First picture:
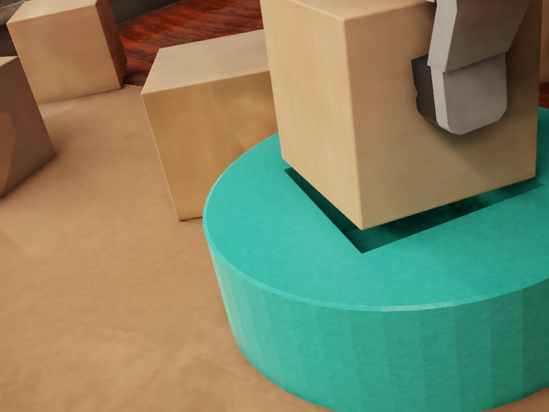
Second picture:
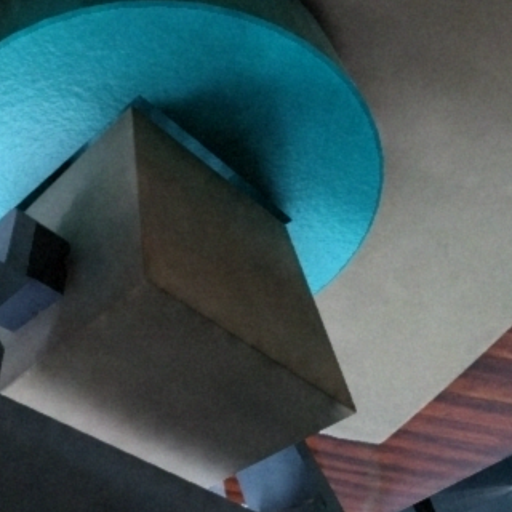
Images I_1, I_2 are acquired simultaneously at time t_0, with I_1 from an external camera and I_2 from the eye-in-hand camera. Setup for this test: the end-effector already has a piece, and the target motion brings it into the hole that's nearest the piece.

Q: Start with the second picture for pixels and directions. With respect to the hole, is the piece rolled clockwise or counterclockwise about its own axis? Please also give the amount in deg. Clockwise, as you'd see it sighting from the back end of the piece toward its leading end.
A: Counterclockwise, 1°
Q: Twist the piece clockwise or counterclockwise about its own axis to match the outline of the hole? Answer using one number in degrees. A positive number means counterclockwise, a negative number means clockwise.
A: -1
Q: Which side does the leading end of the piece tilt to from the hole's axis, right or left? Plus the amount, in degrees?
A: Left, 2°
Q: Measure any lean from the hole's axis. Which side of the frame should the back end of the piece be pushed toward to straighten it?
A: Left
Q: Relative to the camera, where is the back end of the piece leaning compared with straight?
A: Toward the camera
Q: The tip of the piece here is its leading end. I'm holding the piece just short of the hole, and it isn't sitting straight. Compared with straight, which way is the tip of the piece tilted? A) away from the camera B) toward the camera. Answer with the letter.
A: A
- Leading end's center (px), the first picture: [399, 167]
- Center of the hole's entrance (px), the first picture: [402, 176]
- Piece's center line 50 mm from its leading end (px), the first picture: [391, 11]
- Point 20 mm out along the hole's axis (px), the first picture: [397, 121]
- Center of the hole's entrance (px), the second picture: [142, 222]
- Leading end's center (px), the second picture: [140, 232]
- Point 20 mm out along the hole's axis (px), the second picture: [144, 274]
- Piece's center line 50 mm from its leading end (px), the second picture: [154, 382]
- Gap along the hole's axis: 3.7 mm
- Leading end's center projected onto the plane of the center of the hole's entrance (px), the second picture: [139, 223]
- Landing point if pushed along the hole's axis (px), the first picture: [400, 177]
